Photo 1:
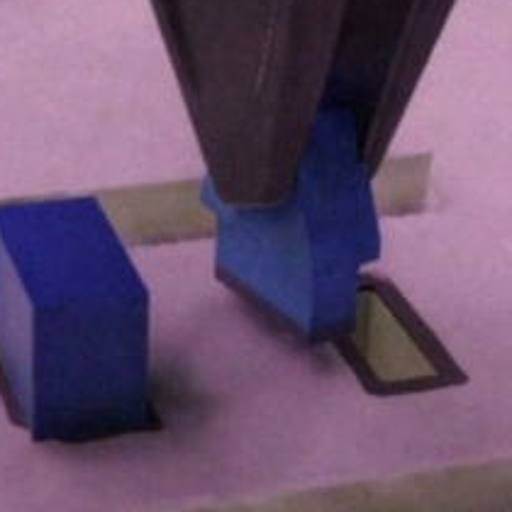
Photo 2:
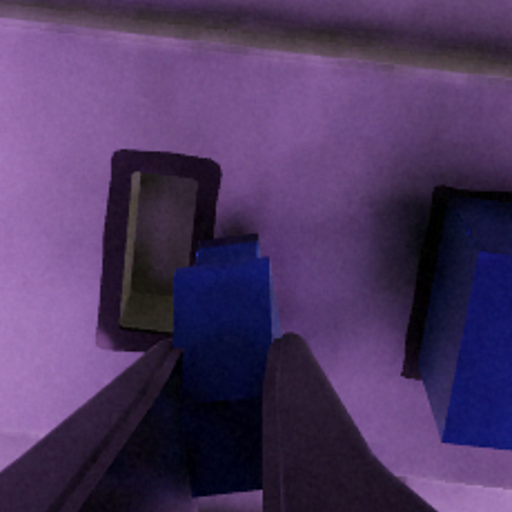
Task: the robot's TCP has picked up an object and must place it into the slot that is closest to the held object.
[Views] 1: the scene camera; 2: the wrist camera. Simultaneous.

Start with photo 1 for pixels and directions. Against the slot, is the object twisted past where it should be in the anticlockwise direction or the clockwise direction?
anticlockwise
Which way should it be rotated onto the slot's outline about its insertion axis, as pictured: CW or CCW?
CW
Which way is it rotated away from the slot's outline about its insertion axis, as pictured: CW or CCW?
CCW
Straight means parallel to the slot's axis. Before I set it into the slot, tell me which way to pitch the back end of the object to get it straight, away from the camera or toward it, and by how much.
Toward the camera by 2°
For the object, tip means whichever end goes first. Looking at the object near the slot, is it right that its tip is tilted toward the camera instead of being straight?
Yes
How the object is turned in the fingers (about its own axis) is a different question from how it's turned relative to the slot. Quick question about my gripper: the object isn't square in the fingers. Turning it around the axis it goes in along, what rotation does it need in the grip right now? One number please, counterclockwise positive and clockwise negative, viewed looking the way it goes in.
-4°
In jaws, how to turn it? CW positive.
+4°
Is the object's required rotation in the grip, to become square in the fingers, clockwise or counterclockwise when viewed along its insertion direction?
Clockwise
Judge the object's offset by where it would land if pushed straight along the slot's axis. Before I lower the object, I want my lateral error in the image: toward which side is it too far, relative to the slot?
The left.
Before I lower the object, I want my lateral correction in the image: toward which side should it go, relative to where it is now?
The right.
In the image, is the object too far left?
Yes
